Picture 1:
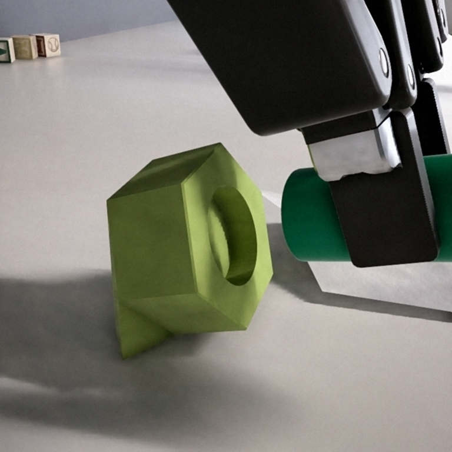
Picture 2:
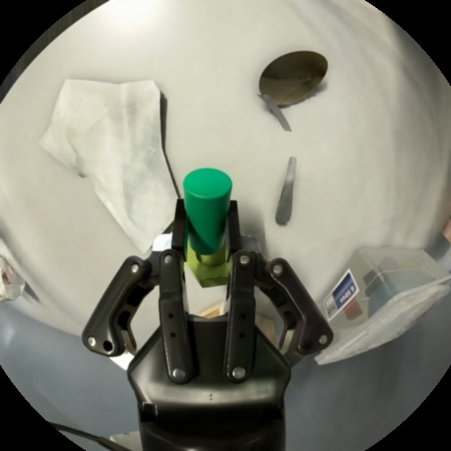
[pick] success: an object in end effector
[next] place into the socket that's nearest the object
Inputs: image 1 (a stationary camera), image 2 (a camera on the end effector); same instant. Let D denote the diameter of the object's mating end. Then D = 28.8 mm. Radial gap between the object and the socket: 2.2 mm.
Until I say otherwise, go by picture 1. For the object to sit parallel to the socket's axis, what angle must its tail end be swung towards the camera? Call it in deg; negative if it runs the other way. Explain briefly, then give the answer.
If it were straight, the object would be seen about 70° from end-on
It's seen about 66° from end-on
Its tail end leans 70 - 66 = 4° nearer to the camera, so its leading end points further from the camera
Answer: -4
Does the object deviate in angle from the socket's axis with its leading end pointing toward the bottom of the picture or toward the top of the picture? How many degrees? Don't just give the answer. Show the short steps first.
Leading end at (299, 215)
30 mm back along its center line: (398, 210)
If it were straight, that would be at (398, 198)
The difference has a component of 11.5 px toward the bottom of the picture
At about 3.55 px/mm, that's 11.5 / 3.55 = 3.2 mm
Its tail end leans asin(3.2 / 30) = 6° that way, so its leading end points toward the top of the picture
Answer: Up, 6 degrees
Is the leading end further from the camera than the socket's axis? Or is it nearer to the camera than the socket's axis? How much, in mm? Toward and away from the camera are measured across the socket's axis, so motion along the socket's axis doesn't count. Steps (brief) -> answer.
Picture 1: leading end at (299, 215), socket at (234, 234)
Picture 2: leading end at (206, 240), socket at (212, 250)
Let g be the gap along the axis, d the offset away from picture 1's camera, and s the offset downward in picture 1
s ≈ -2.9 mm
In picture 1 it looks 21.0 mm out along the axis: 0.89 g + 0.46 d = 21.0
In picture 2 it looks -4.0 mm across the axis (right is positive): -0.89 d + 0.46 s = -4.0
Solving: g = 22.0 mm, d = 3.0 mm
Answer: Further, 3.0 mm
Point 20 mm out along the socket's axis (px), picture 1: (291, 225)
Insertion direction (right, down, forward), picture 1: [-0.87, 0.15, 0.47]
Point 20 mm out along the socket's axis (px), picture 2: (211, 240)
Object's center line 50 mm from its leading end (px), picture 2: (207, 195)
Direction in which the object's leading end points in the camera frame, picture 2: [-0.09, 0.62, 0.78]
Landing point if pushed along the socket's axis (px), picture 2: (208, 252)
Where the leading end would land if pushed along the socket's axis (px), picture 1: (237, 225)
